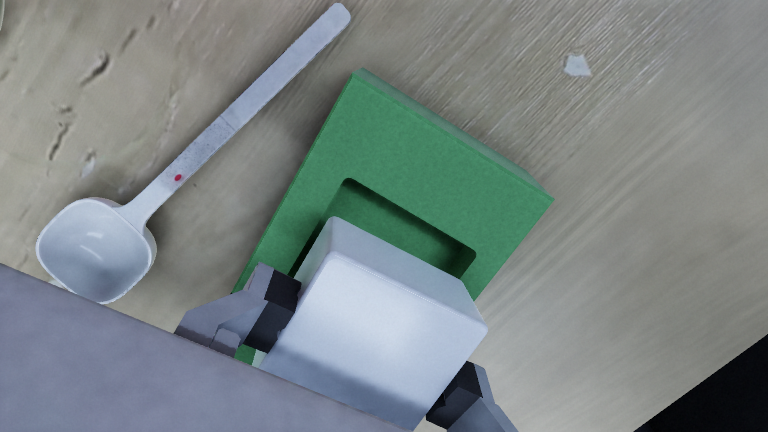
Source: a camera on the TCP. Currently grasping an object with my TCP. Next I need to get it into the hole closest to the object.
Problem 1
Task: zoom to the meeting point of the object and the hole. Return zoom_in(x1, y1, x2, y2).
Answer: zoom_in(220, 50, 580, 410)
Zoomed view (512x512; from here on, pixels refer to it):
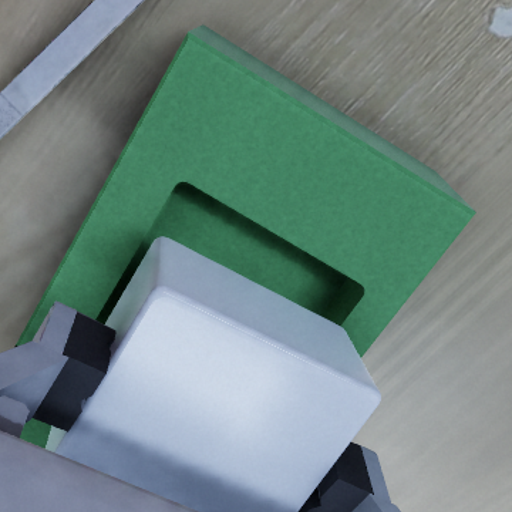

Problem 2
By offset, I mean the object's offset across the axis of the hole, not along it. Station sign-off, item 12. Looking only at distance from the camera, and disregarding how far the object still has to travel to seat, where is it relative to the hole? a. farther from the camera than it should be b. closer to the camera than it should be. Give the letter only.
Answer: a

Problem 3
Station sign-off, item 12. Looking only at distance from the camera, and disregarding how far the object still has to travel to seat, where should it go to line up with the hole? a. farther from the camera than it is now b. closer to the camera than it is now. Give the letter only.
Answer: b

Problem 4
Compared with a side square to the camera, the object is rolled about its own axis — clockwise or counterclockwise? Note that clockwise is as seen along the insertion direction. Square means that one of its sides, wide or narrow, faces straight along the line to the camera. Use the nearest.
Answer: Clockwise

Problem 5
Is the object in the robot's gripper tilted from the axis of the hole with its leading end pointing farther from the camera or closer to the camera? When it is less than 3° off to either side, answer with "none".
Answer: none

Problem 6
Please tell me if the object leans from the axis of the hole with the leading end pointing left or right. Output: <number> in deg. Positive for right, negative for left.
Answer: -8

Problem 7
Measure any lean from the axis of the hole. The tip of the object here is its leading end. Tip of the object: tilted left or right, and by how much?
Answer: Left by 8°

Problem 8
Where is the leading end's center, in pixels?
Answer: [201, 370]

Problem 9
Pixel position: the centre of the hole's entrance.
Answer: [219, 318]

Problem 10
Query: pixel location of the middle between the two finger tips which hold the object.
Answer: [208, 396]

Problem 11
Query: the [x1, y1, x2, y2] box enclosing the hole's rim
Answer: [79, 177, 368, 439]

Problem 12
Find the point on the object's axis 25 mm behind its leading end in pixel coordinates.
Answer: [207, 431]

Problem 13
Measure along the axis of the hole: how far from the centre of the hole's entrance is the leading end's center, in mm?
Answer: 12.4 mm

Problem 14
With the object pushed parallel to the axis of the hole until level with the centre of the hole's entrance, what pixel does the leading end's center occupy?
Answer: [205, 345]
